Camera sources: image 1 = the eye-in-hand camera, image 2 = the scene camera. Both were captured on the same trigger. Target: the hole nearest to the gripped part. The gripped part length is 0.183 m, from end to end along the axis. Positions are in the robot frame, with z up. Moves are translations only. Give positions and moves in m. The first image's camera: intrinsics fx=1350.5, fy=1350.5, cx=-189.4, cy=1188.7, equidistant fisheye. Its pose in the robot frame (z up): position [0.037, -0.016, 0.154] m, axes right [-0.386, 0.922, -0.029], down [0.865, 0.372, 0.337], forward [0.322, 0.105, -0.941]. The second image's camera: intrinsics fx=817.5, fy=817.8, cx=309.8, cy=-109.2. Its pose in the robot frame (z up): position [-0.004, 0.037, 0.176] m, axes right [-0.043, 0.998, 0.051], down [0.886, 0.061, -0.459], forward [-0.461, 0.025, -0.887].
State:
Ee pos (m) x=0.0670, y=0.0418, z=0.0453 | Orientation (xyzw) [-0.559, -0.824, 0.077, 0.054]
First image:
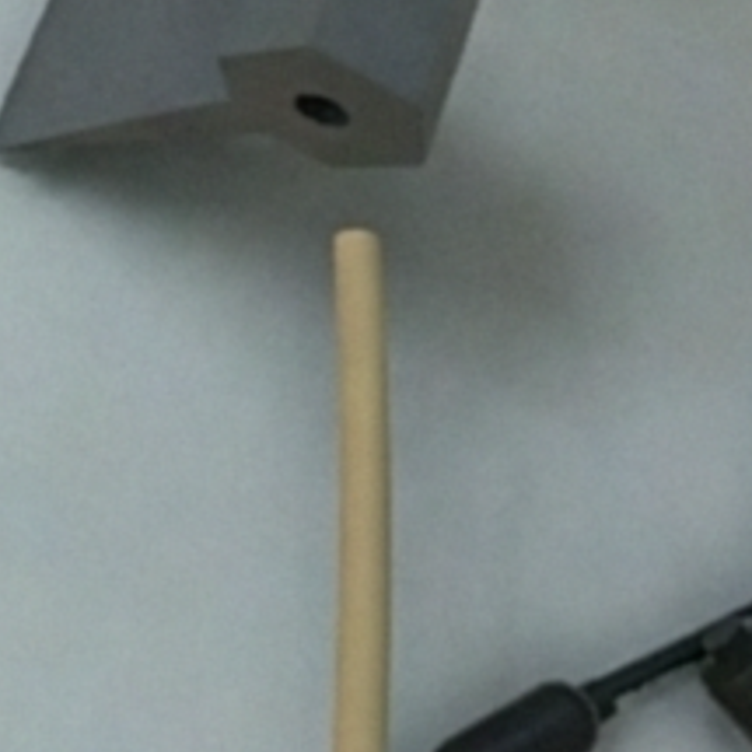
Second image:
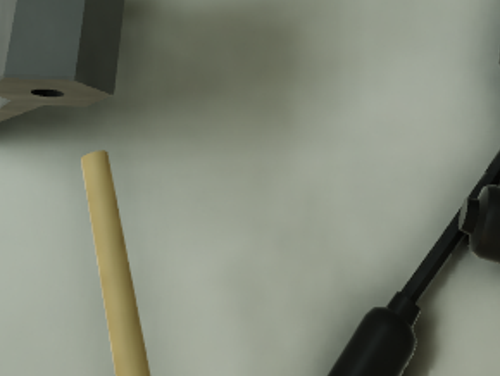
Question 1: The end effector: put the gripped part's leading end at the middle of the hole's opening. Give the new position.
x=0.0581, y=0.0335, z=0.0496
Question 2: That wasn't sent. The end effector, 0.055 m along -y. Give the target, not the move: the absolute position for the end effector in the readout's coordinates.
x=0.0670, y=-0.0132, z=0.0453
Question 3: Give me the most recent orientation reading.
[-0.559, -0.824, 0.077, 0.054]
